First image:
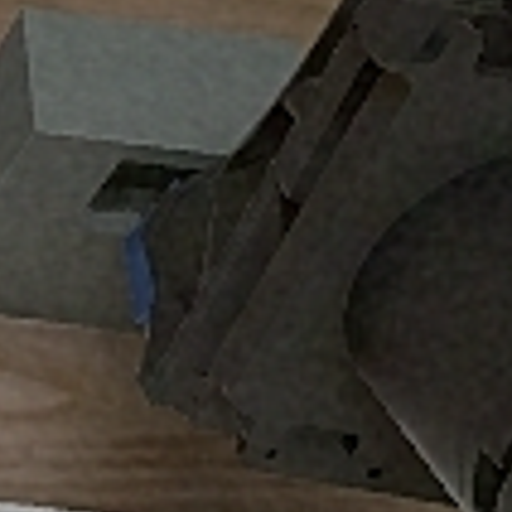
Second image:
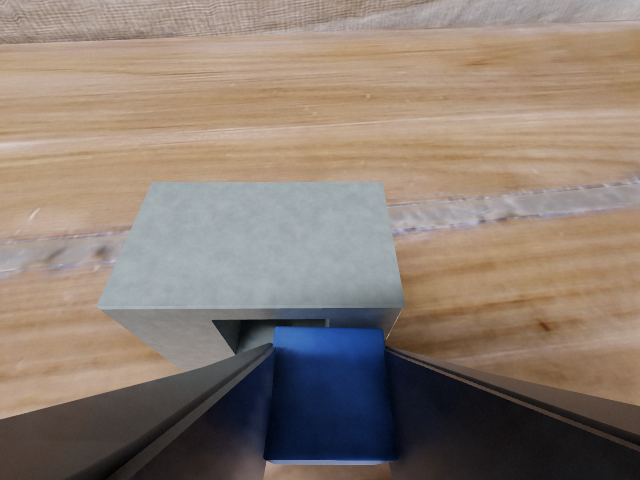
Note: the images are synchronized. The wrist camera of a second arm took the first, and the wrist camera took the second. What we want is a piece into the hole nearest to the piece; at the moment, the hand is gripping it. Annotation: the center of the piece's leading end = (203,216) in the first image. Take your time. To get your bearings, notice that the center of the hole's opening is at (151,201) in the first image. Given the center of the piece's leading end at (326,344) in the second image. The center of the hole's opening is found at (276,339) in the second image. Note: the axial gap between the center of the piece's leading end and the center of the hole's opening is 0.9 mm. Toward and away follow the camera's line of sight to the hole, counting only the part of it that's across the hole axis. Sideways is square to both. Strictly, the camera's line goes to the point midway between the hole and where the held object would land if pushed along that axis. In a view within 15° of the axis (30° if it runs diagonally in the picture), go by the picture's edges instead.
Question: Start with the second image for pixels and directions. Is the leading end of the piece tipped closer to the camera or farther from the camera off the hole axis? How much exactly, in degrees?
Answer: 1° farther
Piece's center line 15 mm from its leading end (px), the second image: (326,407)
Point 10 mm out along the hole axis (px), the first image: (156,235)
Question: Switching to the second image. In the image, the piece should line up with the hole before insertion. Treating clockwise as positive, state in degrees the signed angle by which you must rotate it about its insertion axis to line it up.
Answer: -2°
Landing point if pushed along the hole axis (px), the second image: (326,341)
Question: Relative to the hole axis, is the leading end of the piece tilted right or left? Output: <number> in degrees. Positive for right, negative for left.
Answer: +1
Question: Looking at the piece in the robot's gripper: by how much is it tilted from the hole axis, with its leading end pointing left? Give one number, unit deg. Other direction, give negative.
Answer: -1
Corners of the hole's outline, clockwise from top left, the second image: (210,319), (329,318), (326,354), (235,355)
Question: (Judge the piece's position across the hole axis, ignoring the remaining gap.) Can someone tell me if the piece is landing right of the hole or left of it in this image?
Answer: It's landing right of it.
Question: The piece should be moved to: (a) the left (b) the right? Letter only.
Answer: a
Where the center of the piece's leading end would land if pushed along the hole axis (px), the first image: (203,213)
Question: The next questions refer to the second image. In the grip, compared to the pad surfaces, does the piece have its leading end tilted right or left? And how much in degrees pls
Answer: 0°
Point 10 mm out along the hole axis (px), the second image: (273,380)
